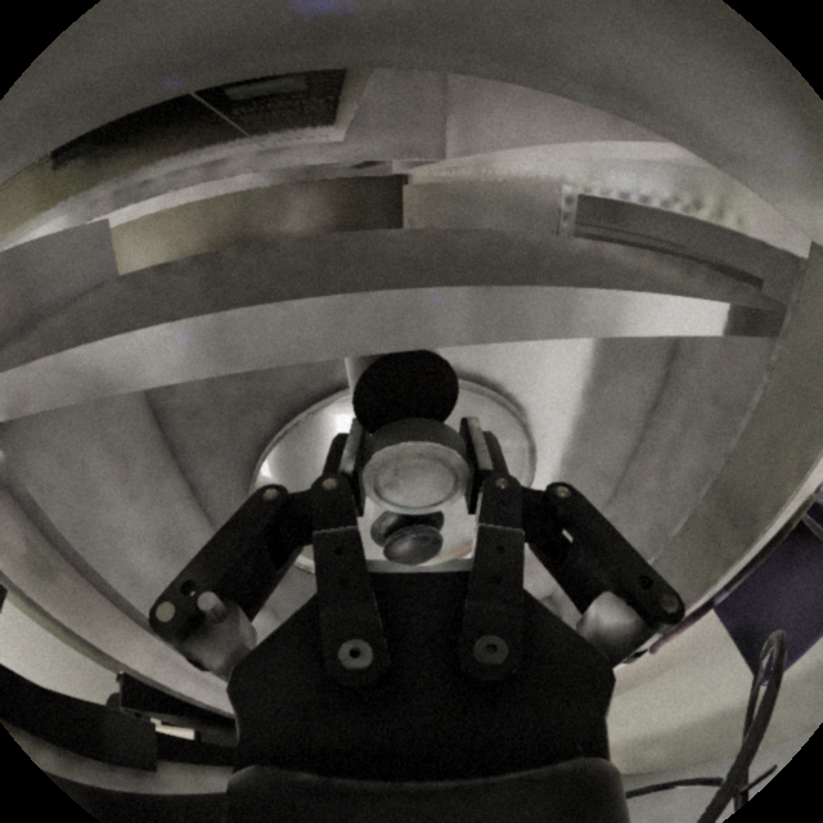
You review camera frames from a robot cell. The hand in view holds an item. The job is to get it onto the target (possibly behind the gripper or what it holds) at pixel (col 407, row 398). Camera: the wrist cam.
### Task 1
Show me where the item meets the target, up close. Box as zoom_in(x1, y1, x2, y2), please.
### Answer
zoom_in(230, 290, 530, 590)
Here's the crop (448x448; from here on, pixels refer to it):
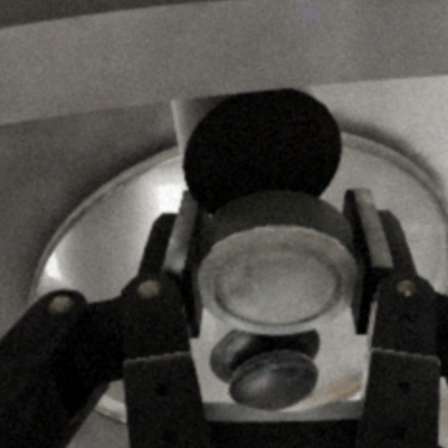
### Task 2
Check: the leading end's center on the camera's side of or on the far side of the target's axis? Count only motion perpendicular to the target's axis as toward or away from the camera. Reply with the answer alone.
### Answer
Far side
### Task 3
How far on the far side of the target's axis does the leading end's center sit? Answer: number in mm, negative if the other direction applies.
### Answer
21.4
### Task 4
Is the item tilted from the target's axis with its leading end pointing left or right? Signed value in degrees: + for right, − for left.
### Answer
13
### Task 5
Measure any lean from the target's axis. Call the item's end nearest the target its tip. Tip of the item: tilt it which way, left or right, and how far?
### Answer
13° to the left
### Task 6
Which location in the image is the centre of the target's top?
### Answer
(264, 161)
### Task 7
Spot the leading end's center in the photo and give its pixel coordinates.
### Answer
(276, 250)
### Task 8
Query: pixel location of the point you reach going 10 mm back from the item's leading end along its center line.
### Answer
(277, 279)
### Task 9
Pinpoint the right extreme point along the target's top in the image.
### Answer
(341, 132)
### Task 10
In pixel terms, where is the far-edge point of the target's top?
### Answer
(286, 219)
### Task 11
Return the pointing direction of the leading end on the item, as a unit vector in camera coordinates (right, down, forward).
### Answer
[-0.02, -0.63, 0.78]
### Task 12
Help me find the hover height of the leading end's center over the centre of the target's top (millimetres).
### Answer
8.5
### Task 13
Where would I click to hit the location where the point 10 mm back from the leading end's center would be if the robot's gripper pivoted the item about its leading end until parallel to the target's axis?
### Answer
(286, 276)
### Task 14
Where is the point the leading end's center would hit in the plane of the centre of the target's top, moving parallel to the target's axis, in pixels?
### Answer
(269, 229)
